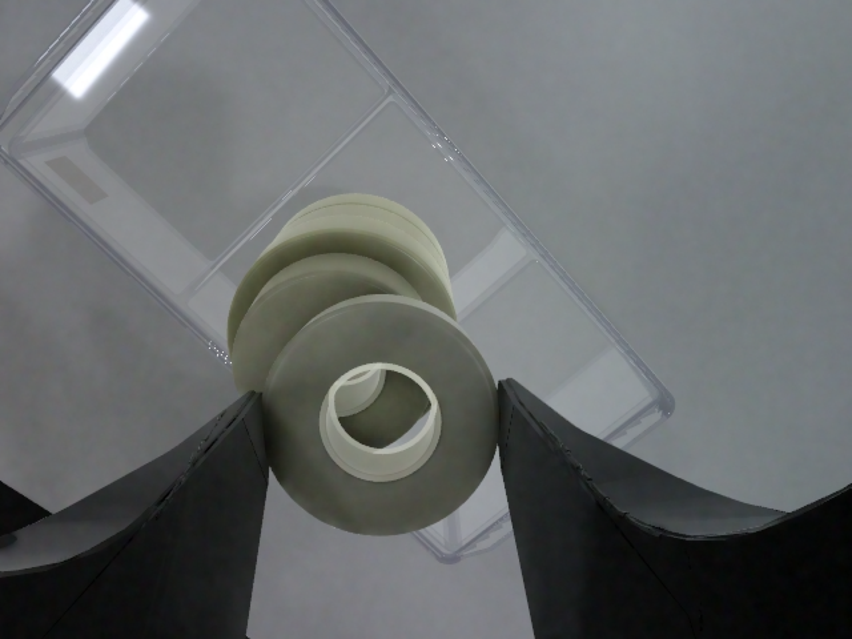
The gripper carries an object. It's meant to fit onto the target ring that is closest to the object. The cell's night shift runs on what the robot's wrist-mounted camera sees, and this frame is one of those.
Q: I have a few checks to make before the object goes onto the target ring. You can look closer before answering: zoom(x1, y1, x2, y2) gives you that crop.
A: zoom(80, 109, 610, 639)
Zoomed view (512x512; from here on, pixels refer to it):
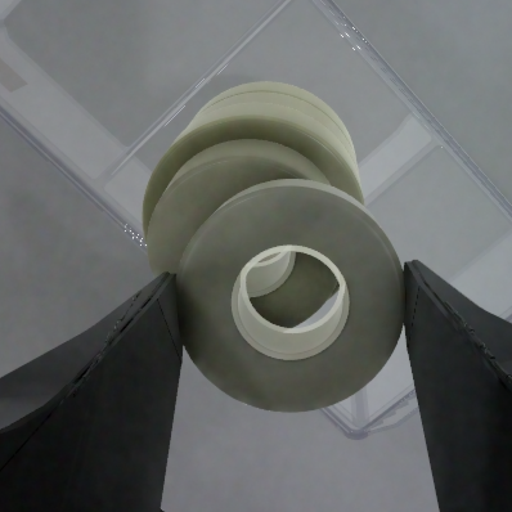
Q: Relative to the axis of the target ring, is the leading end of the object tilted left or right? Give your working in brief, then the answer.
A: Leading end at [292, 282]
10 mm back along its center line: [291, 293]
If it were straight, that would be at [291, 302]
The difference has a component of 1.4 px left
At about 4.69 px/mm, that's 1.4 / 4.69 = 0.3 mm
Its back end leans asin(0.3 / 10) = 2° that way, so its leading end points right
=> Right
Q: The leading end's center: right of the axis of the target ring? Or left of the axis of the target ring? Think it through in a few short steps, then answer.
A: Leading end at [292, 282], target ring at [245, 253]
Gap along the axis ≈ 10.5 mm
Pushed straight on, it lands at [294, 263]
Its miss has a component of 49.8 px right
Scale that way ≈ 4.19 px/mm
Offset = 49.8 / 4.19 = 11.9 mm
=> Right
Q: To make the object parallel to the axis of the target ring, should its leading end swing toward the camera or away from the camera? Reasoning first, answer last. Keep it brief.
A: Leading end at [292, 282]
10 mm back along its center line: [291, 293]
If it were straight, that would be at [291, 302]
The difference has a component of 9.0 px toward the camera
At about 4.21 px/mm, that's 9.0 / 4.21 = 2.1 mm
Its back end leans asin(2.1 / 10) = 12° that way, so its leading end points away from the camera
=> Toward
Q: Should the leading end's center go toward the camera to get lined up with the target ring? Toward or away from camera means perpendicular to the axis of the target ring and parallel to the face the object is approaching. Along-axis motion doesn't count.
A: Yes
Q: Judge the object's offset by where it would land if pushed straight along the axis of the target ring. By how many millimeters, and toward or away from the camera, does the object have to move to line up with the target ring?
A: 0.8 mm toward the camera.
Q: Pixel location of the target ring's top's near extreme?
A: [258, 158]
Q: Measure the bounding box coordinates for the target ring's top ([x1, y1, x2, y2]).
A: [146, 158, 344, 339]
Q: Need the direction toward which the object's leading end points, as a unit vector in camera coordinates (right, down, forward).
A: [-0.03, -0.13, 0.99]
